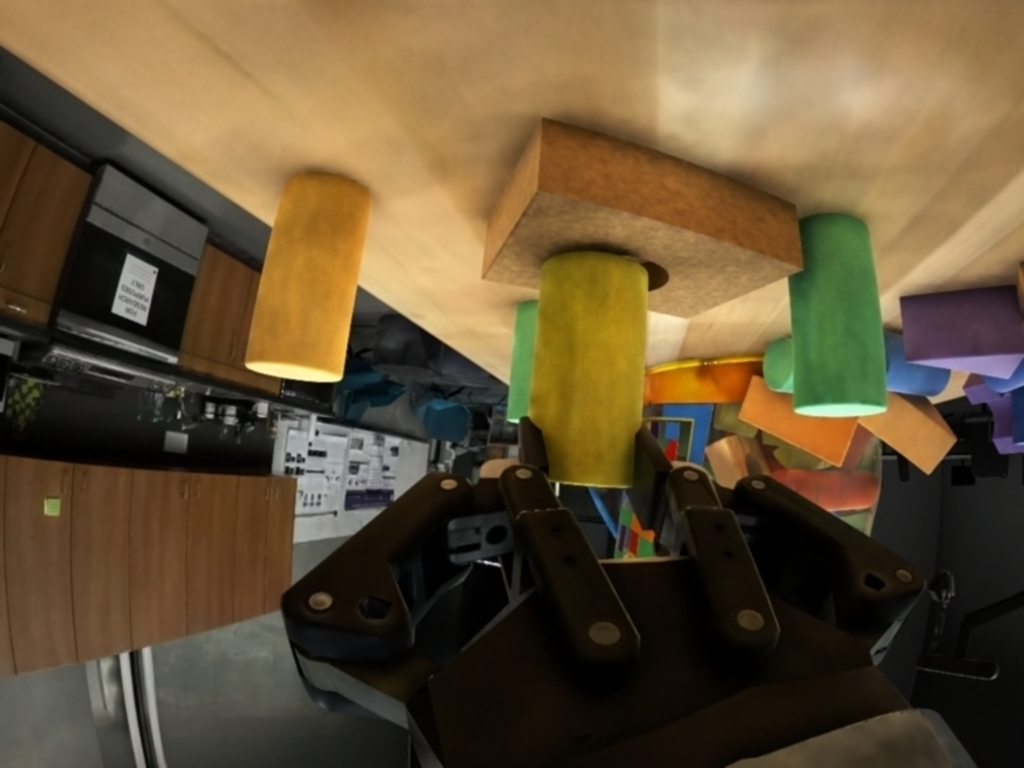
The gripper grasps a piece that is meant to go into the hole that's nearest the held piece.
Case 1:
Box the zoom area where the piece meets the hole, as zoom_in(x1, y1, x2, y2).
zoom_in(360, 110, 810, 560)
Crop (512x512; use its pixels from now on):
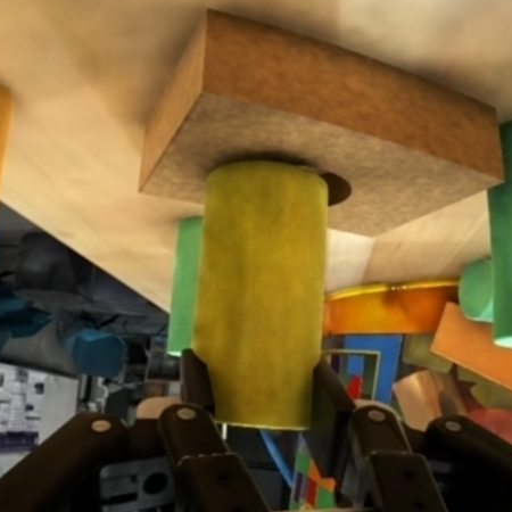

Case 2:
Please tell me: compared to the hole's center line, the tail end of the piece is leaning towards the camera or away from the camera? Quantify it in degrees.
away, 1 degree

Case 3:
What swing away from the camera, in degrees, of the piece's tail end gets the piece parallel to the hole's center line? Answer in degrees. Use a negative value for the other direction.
-1

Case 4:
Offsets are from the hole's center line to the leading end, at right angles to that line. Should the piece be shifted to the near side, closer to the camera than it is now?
No
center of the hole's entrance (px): (292, 189)
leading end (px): (267, 183)
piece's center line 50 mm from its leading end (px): (256, 342)
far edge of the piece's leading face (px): (268, 203)
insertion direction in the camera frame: [0.08, -0.99, 0.15]
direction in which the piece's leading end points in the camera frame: [0.10, -0.99, 0.13]
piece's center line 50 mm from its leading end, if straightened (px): (259, 342)
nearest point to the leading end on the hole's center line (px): (292, 196)
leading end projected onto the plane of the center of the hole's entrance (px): (267, 176)
